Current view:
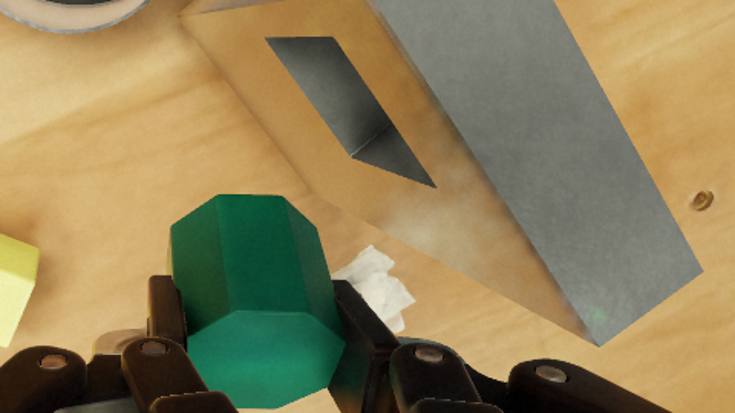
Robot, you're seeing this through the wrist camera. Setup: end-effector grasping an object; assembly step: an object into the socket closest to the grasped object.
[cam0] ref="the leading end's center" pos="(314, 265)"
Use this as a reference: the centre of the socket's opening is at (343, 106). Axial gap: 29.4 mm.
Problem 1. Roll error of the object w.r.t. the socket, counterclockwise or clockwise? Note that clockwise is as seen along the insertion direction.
clockwise
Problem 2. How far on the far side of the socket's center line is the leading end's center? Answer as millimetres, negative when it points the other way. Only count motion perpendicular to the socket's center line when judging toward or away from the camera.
-4.2
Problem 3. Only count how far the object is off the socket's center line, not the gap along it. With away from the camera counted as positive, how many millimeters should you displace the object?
4.2 mm
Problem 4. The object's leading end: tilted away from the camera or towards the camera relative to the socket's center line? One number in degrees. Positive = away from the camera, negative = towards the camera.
-23.9
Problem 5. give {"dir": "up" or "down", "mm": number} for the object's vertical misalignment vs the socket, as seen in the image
{"dir": "down", "mm": 24.0}
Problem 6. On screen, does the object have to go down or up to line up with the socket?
Up
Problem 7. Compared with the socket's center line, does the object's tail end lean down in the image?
no
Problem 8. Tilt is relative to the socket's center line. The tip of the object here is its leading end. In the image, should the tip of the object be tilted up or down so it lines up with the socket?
up
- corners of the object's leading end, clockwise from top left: (278, 190), (320, 230), (355, 349), (306, 310)
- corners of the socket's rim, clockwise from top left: (263, 37), (333, 36), (438, 189), (350, 157)
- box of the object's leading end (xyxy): [278, 190, 355, 349]
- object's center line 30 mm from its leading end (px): (211, 322)
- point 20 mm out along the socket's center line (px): (275, 163)
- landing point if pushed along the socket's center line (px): (419, 181)
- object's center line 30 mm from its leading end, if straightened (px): (212, 347)
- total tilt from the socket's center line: 25.1 degrees
